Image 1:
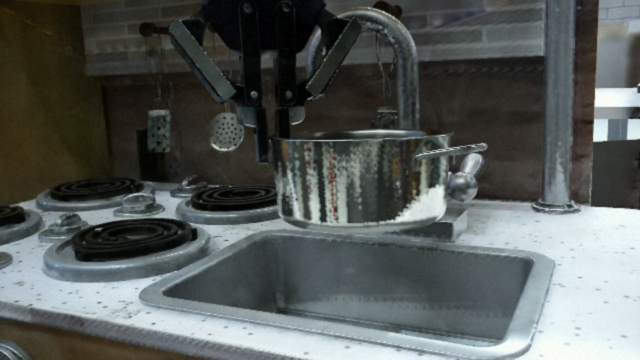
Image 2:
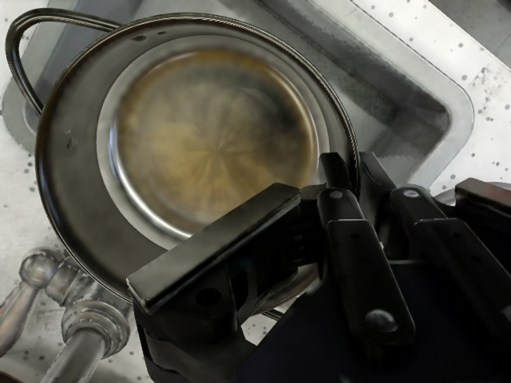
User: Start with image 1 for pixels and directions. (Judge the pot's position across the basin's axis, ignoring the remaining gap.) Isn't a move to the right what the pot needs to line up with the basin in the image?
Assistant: No
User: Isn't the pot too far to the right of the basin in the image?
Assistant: Yes
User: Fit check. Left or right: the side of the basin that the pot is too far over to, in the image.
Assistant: Right
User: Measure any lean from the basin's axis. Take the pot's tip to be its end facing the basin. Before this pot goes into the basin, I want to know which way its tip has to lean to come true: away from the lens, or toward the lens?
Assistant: Away from the lens
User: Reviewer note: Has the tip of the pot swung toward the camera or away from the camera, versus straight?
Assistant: The tip has swung 4° toward the camera.
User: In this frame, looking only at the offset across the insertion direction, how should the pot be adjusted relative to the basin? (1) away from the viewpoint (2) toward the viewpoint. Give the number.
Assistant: 2
